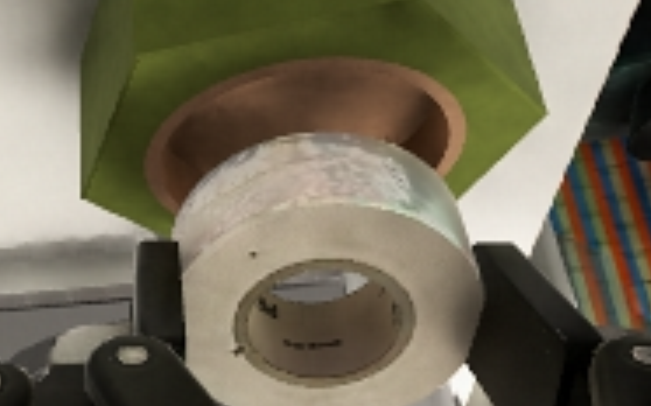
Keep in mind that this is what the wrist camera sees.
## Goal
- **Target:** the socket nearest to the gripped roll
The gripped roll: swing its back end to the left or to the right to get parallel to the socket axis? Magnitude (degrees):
right, 1°
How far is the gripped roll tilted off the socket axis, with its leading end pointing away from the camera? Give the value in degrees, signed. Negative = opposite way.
22
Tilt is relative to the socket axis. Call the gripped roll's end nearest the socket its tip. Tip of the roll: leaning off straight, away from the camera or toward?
Away
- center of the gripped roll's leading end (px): [313, 252]
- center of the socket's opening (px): [302, 161]
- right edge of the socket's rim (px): [449, 138]
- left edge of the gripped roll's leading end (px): [173, 271]
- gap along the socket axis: 0.0209 m
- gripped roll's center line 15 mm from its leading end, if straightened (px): [324, 325]
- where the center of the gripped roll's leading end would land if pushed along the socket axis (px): [300, 160]
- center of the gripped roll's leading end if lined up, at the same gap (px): [315, 253]
